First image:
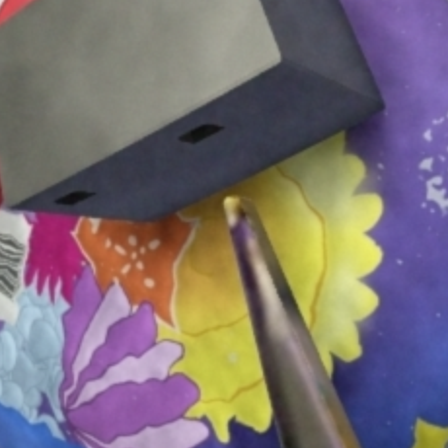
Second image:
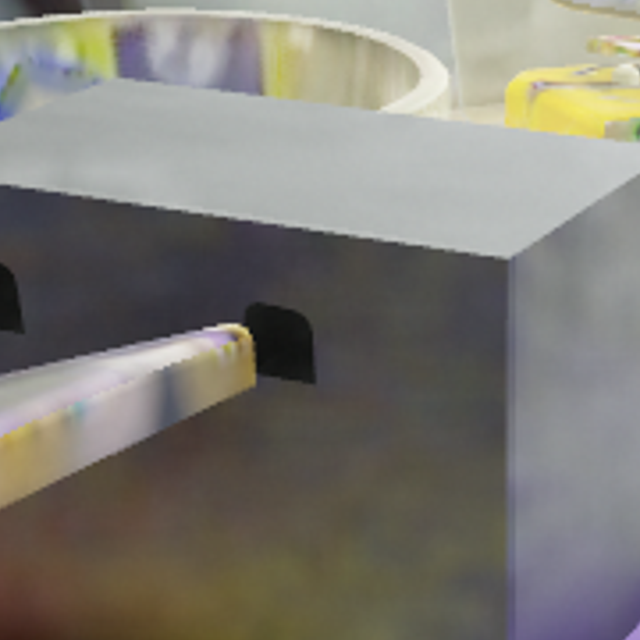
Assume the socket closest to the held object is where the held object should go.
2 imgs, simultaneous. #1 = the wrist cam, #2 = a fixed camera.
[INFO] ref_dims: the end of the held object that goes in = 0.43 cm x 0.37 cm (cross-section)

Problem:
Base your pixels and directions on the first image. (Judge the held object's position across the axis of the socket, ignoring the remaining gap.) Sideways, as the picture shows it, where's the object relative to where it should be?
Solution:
Too far right
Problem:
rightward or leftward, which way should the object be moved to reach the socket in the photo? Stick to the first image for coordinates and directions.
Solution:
leftward
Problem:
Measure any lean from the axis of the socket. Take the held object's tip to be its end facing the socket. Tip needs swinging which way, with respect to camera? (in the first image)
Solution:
Toward the camera.
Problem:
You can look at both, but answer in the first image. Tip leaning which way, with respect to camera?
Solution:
Away from the camera.
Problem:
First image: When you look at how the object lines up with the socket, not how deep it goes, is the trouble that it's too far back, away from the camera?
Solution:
No
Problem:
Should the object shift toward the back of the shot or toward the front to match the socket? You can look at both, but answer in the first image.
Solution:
Toward the back
